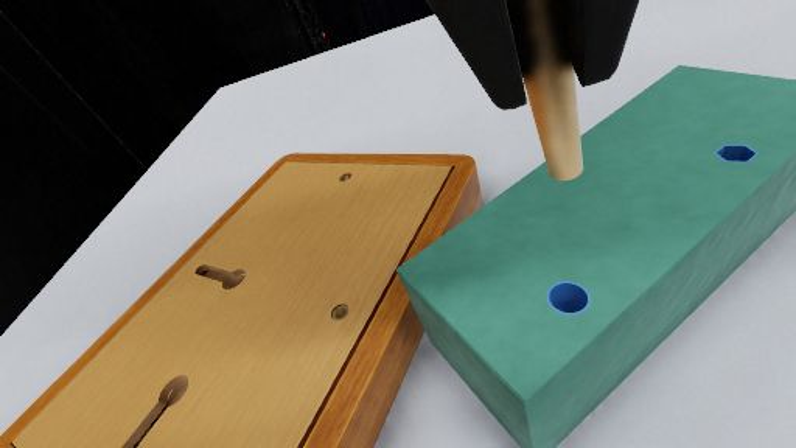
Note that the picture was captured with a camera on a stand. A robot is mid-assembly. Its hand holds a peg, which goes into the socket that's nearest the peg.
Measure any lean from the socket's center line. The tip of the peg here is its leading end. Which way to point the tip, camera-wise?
Toward the camera.
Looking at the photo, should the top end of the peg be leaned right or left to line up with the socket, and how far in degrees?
Right, 7°
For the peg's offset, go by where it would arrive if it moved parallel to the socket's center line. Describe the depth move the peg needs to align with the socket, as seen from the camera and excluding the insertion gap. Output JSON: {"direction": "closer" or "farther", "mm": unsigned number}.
{"direction": "closer", "mm": 2.2}
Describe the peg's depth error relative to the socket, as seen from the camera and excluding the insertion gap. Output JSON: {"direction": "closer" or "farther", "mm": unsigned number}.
{"direction": "farther", "mm": 2.2}
